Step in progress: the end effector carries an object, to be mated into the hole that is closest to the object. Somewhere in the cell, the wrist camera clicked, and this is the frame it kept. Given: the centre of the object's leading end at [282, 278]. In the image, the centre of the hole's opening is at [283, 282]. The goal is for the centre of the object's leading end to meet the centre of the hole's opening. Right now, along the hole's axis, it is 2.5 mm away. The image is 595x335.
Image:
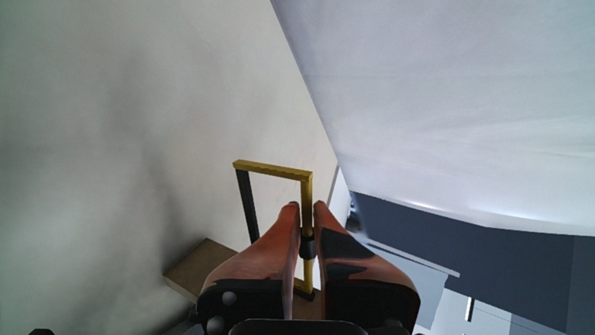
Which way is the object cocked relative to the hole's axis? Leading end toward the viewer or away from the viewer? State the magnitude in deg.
away, 1 deg
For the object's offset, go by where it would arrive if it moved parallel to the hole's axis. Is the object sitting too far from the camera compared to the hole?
Yes
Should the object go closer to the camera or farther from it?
Closer
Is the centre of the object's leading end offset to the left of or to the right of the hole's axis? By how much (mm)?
left, 1.0 mm
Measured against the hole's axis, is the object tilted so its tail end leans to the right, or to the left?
left
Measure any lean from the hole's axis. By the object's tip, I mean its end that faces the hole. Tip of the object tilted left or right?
Right
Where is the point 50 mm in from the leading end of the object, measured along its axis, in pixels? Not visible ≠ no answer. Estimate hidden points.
[277, 237]
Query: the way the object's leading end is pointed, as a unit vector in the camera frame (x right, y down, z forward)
[0.04, 0.89, 0.45]
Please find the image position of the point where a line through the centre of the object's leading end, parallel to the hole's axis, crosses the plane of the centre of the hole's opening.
[282, 280]
